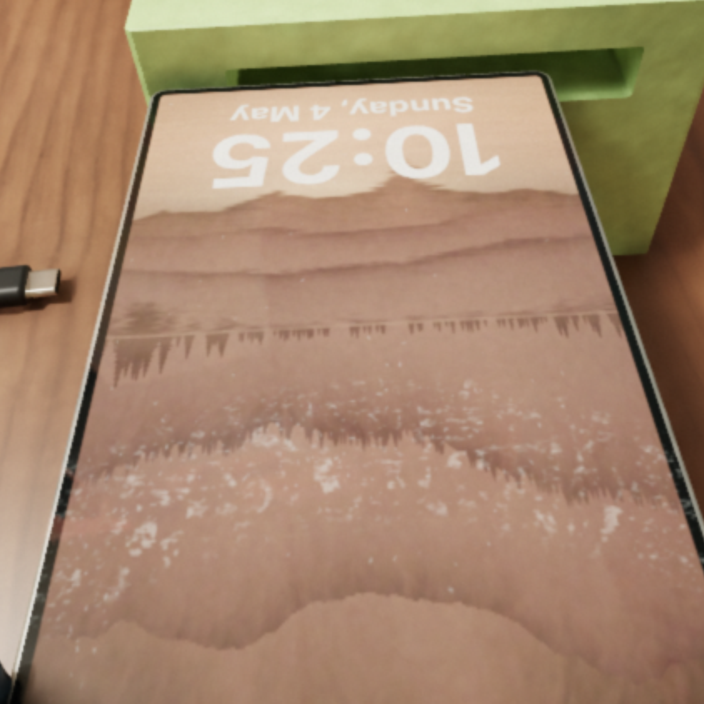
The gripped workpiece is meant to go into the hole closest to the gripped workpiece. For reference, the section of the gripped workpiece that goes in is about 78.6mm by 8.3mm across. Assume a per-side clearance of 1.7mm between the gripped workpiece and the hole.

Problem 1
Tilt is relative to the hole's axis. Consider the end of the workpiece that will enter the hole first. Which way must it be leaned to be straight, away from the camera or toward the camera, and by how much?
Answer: Toward the camera, 2°
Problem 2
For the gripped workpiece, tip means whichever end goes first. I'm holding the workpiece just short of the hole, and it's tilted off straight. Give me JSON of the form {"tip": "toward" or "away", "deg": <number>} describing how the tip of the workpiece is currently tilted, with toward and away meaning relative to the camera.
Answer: {"tip": "away", "deg": 2}
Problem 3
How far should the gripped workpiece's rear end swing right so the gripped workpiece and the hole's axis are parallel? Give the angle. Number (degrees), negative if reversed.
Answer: 1
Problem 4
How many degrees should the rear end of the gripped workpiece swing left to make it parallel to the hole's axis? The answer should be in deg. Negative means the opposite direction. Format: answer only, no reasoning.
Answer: -1
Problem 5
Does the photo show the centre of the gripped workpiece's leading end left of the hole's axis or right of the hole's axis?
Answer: Left
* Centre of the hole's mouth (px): (433,83)
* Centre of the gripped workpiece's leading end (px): (354,95)
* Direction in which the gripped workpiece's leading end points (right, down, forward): [-0.03, -0.75, 0.66]
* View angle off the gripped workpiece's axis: 34 degrees
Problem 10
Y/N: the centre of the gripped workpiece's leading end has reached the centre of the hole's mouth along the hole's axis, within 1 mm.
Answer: Yes
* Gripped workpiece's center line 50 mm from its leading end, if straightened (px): (364,282)
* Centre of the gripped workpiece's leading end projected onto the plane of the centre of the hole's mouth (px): (354,93)
